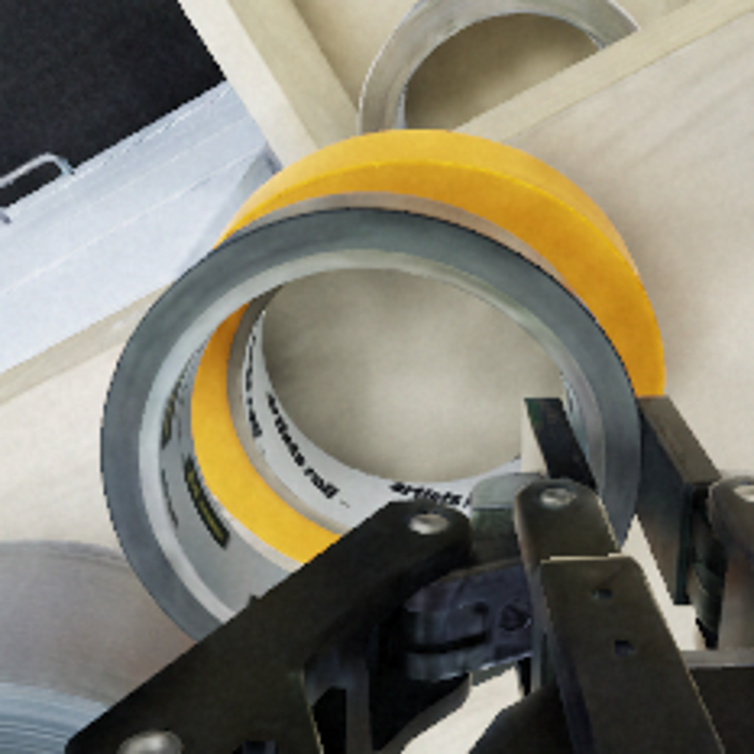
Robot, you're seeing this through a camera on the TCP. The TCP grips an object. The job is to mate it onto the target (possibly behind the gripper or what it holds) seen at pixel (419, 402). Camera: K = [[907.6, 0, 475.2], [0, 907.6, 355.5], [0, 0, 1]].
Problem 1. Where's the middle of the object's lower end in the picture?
(381, 427)

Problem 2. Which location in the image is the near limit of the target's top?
(442, 158)

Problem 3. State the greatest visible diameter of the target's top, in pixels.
498

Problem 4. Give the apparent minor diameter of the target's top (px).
429

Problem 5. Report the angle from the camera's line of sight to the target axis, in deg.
30

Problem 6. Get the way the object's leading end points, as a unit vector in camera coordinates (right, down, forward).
[-0.06, -0.29, 0.95]

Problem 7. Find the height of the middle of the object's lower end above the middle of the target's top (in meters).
0.0142

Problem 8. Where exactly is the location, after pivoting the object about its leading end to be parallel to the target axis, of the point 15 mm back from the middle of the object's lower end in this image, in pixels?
(376, 470)

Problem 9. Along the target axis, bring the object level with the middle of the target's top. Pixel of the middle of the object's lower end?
(385, 392)

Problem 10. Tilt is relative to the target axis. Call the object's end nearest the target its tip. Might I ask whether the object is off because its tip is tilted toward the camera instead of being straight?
No

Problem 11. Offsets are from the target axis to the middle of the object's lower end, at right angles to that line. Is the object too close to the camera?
Yes.

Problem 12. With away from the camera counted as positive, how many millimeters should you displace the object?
1.6 mm

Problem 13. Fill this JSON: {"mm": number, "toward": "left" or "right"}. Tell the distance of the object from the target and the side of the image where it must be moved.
{"mm": 7.3, "toward": "right"}

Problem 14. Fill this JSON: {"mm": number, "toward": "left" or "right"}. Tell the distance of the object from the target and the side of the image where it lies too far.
{"mm": 7.3, "toward": "left"}
